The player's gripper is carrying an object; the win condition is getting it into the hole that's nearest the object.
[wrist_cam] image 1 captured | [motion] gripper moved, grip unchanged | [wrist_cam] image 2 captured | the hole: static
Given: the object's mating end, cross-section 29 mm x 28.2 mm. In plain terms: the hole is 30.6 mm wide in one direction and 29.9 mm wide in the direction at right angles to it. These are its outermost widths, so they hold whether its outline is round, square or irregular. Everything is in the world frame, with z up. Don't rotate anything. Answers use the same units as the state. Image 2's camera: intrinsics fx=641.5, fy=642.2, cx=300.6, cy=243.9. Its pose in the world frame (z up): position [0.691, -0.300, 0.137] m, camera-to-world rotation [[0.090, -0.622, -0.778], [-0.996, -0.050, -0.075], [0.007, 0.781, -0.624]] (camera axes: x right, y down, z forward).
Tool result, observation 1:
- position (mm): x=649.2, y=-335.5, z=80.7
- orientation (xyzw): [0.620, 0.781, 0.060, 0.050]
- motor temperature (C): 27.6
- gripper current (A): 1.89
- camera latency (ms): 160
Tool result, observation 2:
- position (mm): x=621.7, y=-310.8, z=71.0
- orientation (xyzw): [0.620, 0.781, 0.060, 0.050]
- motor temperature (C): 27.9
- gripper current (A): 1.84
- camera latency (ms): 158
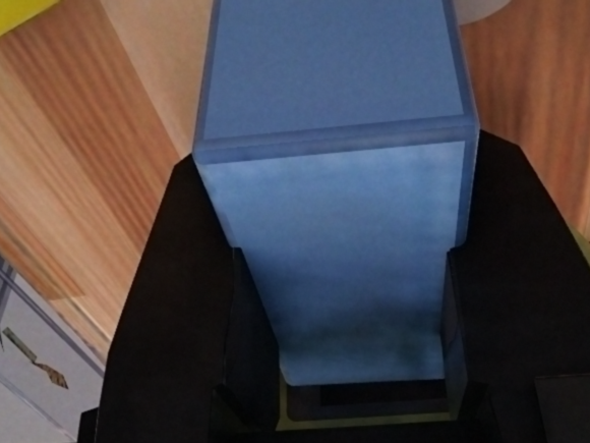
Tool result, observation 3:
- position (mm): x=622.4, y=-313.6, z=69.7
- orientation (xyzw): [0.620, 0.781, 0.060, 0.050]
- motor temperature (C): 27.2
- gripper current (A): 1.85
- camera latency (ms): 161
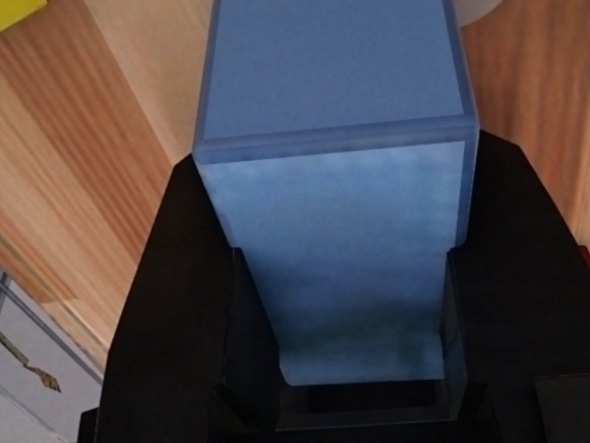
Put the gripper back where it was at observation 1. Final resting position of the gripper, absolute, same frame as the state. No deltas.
x=649.2, y=-335.5, z=80.7
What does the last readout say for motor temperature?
27.2 C
